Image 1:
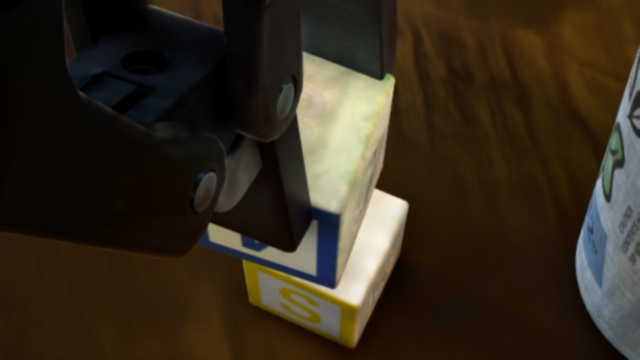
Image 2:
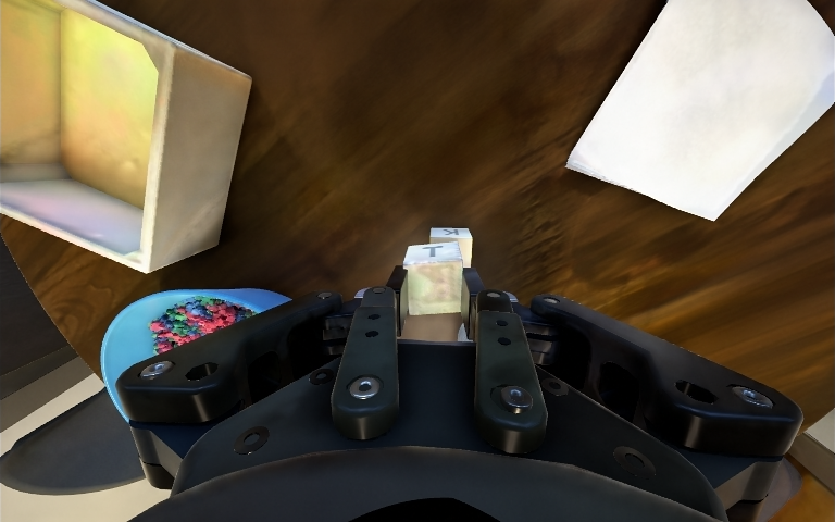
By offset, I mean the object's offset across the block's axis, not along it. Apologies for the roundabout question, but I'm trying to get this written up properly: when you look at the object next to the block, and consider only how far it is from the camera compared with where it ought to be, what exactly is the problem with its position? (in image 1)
It's too close to the camera

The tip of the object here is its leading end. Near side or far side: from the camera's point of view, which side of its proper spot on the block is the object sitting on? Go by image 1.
Near side

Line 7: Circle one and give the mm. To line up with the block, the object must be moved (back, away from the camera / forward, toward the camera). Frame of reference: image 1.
Back, away from the camera, 8.3 mm

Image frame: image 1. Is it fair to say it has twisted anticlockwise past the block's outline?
Yes

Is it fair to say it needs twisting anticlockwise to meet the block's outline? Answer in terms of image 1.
No

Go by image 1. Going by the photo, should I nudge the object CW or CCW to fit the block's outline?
Nudge it 6° CW.

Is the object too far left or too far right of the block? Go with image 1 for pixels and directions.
left
